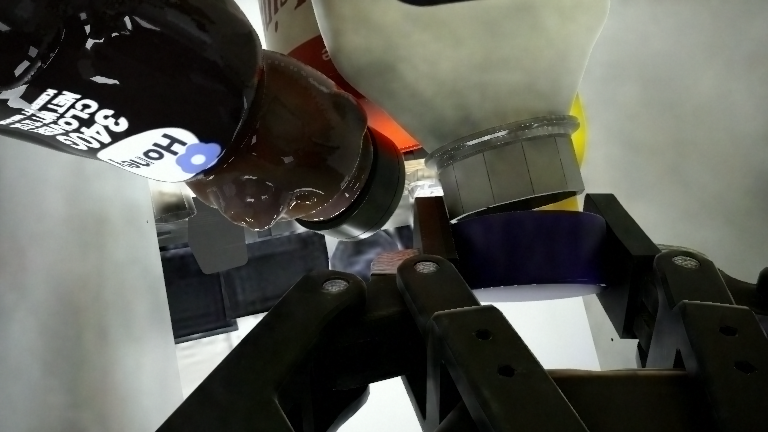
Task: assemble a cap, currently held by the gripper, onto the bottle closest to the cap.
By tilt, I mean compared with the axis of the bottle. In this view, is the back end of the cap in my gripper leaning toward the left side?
Yes
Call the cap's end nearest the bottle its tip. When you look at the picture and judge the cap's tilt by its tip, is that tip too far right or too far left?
The tip is too far right.
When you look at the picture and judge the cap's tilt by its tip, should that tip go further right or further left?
The tip should go further left.
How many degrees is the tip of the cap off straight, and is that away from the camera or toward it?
8°, away from the camera
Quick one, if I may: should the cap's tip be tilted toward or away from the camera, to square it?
Toward
